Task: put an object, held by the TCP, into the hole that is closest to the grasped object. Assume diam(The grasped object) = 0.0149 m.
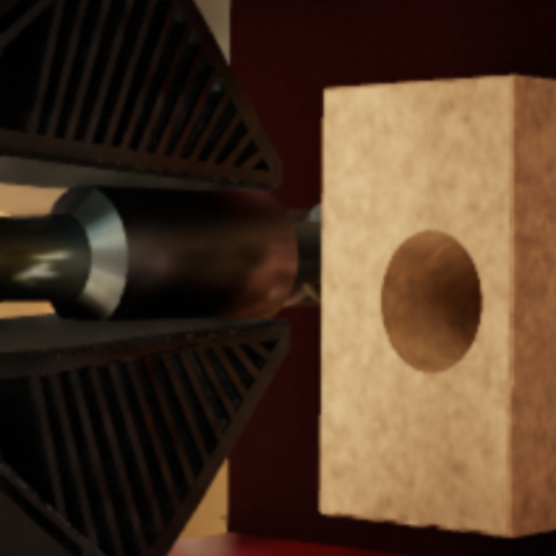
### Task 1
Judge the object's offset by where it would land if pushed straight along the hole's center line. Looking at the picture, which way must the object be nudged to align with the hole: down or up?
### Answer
Down
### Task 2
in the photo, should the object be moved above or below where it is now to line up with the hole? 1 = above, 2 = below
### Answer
2
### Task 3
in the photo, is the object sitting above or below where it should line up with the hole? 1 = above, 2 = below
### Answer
1
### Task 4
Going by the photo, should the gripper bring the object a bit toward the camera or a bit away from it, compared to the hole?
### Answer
A bit away from the camera, 3 mm.
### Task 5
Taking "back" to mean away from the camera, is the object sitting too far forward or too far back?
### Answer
too far forward
